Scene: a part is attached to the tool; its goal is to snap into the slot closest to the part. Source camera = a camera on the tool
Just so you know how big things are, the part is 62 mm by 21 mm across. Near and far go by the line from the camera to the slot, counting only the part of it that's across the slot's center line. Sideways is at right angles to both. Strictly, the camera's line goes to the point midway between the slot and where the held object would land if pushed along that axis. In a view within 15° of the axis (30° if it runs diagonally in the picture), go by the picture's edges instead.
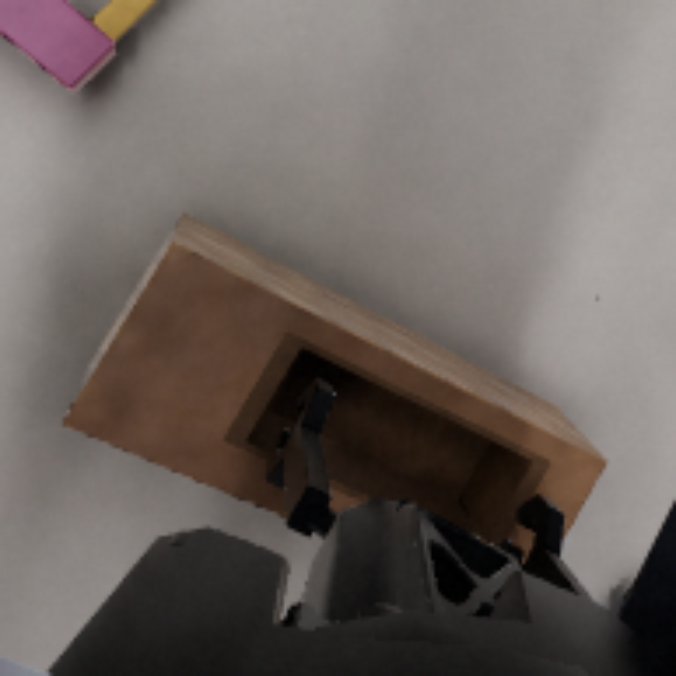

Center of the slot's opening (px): [397, 451]
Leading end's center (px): [410, 475]
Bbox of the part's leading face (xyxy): [275, 390, 535, 556]
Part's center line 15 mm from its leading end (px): [421, 498]
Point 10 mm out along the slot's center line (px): [405, 471]
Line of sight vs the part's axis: 20°
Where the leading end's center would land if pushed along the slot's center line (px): [404, 463]
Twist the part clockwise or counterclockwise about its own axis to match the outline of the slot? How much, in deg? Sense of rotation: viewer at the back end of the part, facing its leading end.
0°
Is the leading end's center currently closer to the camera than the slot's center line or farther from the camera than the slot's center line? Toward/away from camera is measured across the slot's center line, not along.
Farther
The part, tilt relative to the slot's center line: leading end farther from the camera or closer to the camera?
Farther
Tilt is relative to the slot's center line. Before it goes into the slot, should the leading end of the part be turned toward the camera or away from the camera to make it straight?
toward
